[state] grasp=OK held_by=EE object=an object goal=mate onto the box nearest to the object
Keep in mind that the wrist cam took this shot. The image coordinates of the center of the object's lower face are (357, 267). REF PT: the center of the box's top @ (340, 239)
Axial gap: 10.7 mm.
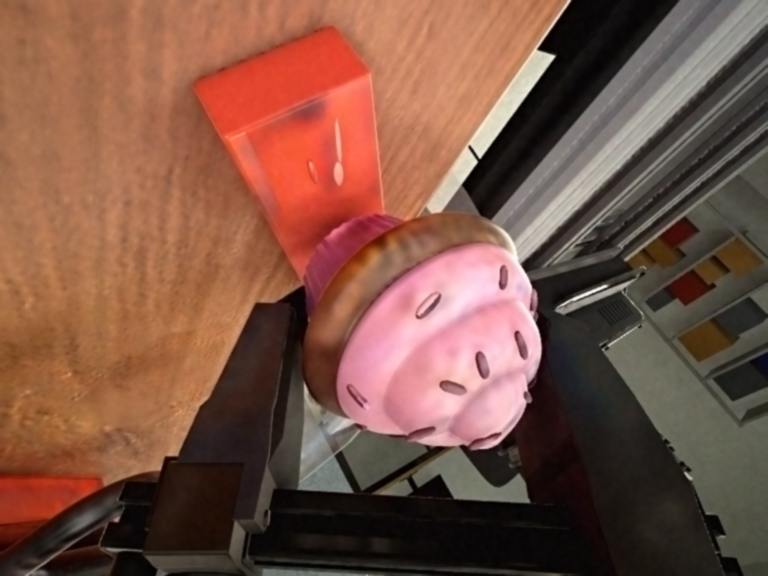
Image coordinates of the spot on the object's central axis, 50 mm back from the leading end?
(499, 421)
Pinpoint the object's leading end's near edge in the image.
(329, 227)
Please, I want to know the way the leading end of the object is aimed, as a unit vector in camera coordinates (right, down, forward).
[-0.53, -0.57, 0.63]
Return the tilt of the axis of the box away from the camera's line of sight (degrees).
60.4 deg
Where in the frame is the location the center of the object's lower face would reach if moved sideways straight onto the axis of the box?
(359, 271)
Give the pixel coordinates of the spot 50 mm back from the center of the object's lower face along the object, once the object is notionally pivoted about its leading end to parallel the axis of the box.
(473, 456)
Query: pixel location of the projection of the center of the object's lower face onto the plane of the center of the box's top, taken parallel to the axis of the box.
(338, 235)
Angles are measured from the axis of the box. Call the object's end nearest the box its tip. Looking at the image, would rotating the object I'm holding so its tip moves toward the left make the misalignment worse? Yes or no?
Yes
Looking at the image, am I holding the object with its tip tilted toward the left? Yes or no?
Yes
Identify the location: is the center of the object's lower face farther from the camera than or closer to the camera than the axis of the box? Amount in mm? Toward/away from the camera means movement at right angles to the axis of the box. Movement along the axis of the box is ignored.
closer, 2.5 mm
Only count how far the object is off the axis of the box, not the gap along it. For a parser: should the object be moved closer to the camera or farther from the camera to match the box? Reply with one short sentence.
It should be moved farther from the camera.
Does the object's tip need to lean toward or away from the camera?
It needs to lean toward the camera.
